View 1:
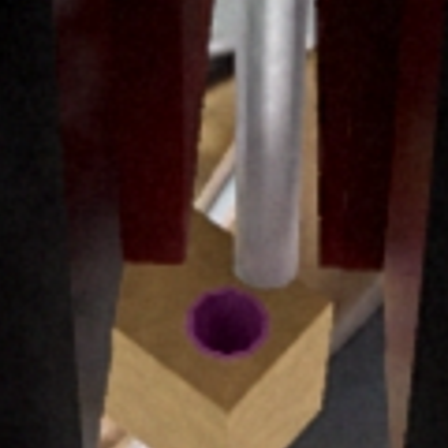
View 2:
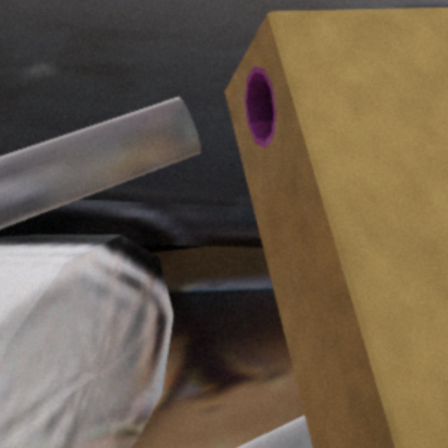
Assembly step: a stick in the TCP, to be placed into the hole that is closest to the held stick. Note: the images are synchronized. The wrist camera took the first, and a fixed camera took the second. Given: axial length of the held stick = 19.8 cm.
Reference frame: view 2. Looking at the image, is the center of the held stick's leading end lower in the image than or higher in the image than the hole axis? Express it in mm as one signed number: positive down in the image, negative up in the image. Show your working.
Leading end at [190, 124], hole at [259, 106]
Gap along the axis ≈ 6.7 mm
Pushed straight in, it lands at [245, 118]
Its miss has a component of 10.0 px down in the image
Scale that way ≈ 8.37 px/mm
Offset = 10.0 / 8.37 = 1.2 mm
=> 1.2

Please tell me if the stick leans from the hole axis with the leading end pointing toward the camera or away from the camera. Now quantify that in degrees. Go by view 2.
7° toward

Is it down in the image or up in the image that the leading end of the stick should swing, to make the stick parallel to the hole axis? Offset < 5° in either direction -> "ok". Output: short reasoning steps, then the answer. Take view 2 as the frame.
Leading end at [190, 124]
10 mm back along its center line: [101, 156]
If it were straight, that would be at [98, 134]
The difference has a component of 21.9 px down in the image
At about 9.14 px/mm, that's 21.9 / 9.14 = 2.4 mm
Its rear end leans asin(2.4 / 10) = 14° that way, so its leading end points up in the image
=> Down

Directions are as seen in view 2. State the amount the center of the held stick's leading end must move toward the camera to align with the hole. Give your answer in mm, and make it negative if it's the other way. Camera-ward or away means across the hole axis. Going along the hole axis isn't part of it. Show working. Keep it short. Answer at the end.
View 2: leading end at [190, 124], hole at [259, 106]
View 1: leading end at [265, 268], hole at [227, 322]
Let g be the gap along the axis, d the offset away from view 2's camera, and s the offset downward in view 2
s ≈ 1.2 mm
In view 2 it looks 8.1 mm out along the axis: 0.93 g + 0.37 d = 8.1
In view 1 it looks 4.2 mm across the axis (right is positive): 0.91 d - 0.42 s = 4.2
Solving: g = 6.7 mm, d = 5.2 mm
=> 5.2

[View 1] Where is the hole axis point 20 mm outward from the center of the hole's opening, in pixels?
[227, 228]

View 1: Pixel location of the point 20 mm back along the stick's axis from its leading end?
[269, 126]

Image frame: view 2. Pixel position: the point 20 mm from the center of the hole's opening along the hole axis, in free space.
[71, 126]

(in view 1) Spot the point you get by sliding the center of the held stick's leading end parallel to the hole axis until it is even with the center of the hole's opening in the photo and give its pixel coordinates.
[264, 297]

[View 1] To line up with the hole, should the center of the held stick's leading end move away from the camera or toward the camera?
Toward
